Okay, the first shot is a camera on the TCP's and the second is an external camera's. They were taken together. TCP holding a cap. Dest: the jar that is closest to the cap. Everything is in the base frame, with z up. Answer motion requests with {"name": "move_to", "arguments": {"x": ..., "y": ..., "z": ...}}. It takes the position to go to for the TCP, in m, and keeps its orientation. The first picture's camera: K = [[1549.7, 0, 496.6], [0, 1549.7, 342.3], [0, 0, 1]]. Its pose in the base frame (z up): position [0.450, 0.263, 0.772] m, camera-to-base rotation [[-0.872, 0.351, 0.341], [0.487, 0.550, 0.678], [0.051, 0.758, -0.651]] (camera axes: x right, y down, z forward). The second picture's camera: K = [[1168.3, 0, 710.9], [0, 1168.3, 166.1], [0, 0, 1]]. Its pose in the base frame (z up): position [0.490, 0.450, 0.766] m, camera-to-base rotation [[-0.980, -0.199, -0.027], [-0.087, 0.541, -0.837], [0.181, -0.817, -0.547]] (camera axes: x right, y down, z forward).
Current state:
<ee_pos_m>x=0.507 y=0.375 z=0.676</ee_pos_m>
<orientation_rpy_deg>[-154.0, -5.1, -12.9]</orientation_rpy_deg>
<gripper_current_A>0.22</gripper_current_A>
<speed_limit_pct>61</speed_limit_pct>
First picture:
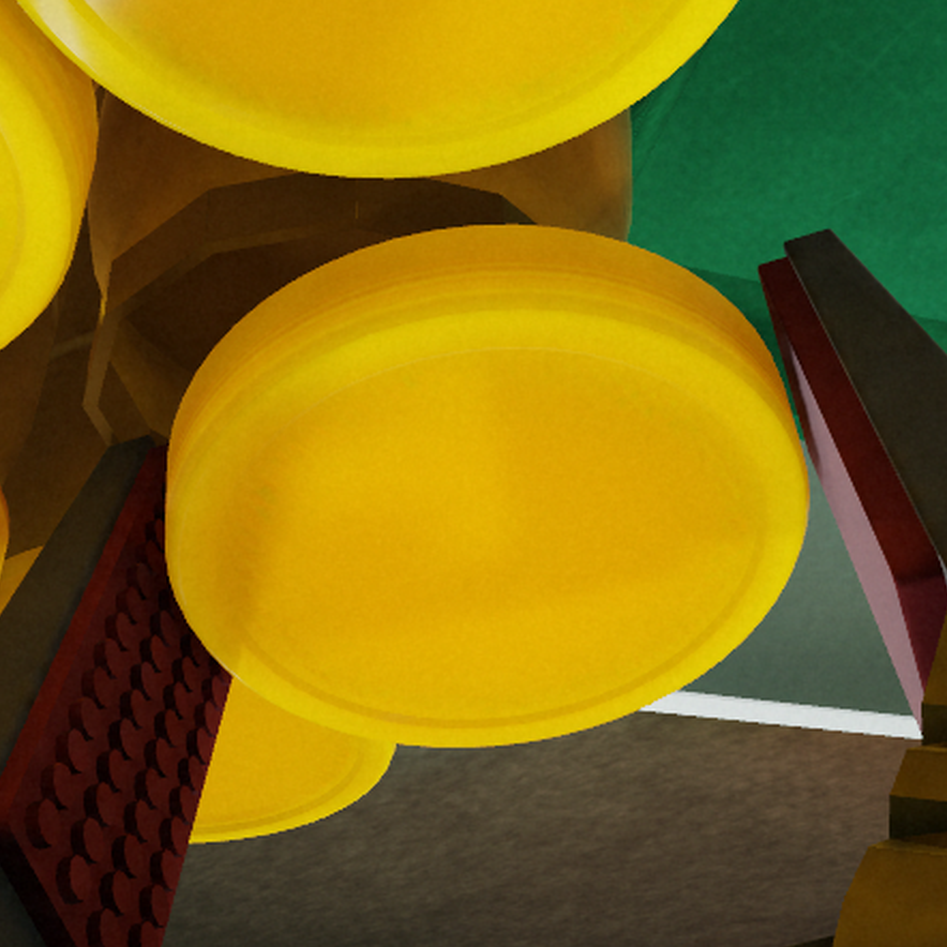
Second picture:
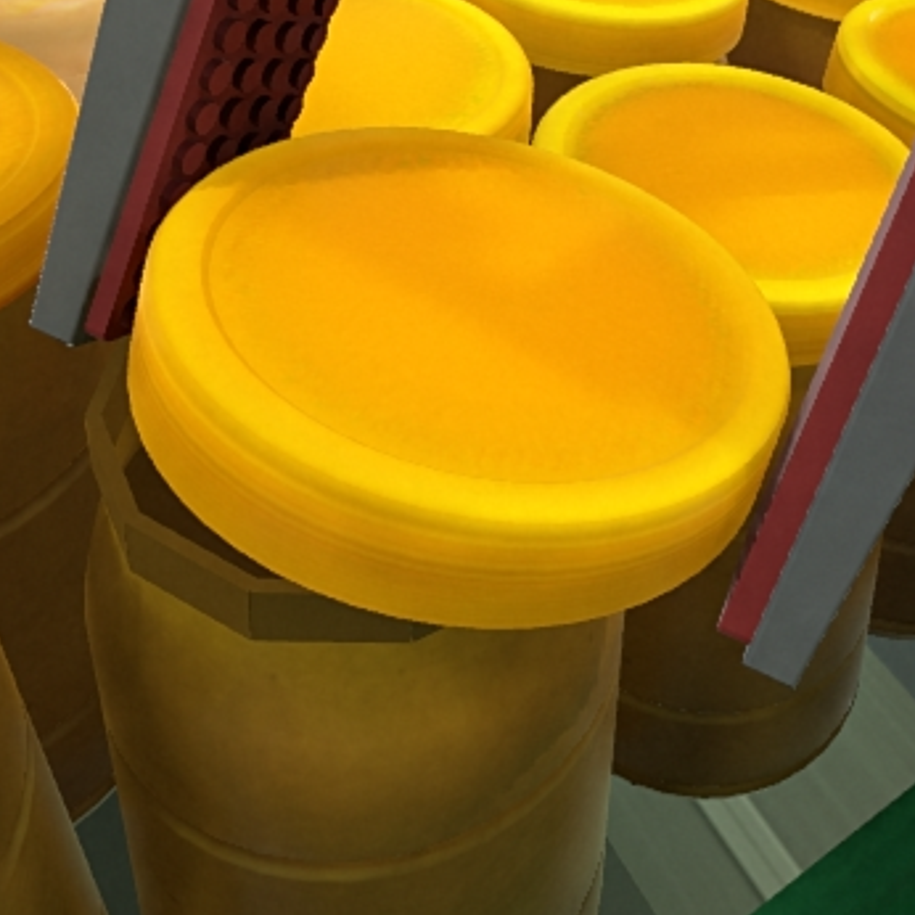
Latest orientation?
[-154.0, -5.1, -12.9]
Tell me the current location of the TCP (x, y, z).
x=0.507 y=0.375 z=0.676
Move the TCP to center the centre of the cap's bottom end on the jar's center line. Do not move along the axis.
{"name": "move_to", "arguments": {"x": 0.518, "y": 0.370, "z": 0.676}}
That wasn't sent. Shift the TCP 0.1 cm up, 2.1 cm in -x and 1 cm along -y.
{"name": "move_to", "arguments": {"x": 0.486, "y": 0.365, "z": 0.677}}
